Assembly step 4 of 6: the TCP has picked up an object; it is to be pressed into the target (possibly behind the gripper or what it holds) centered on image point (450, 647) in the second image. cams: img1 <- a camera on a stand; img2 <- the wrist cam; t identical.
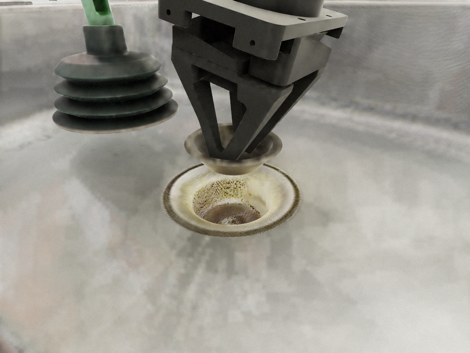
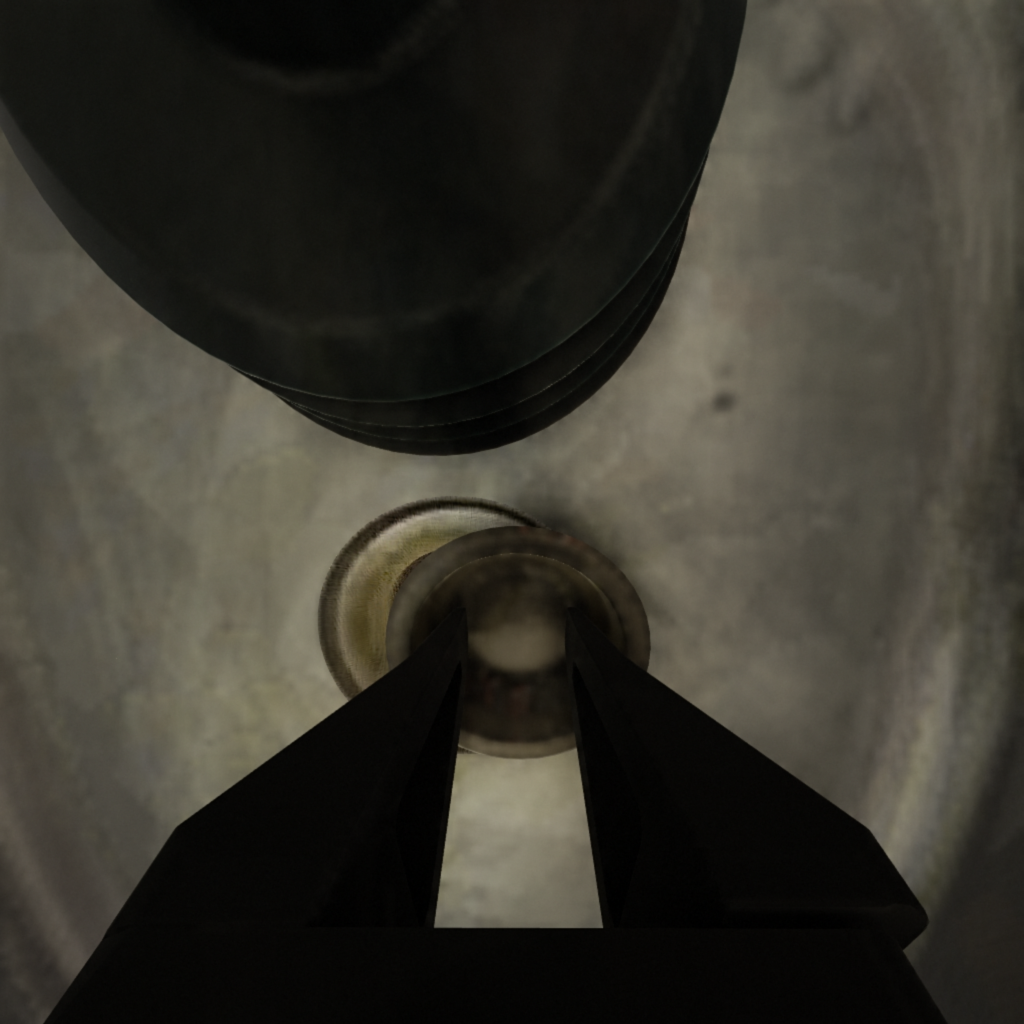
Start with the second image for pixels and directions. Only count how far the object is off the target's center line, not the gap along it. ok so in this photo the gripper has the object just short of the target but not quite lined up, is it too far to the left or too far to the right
too far to the right

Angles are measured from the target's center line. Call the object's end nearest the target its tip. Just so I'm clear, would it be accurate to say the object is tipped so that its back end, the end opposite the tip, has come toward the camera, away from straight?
No

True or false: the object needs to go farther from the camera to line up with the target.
True
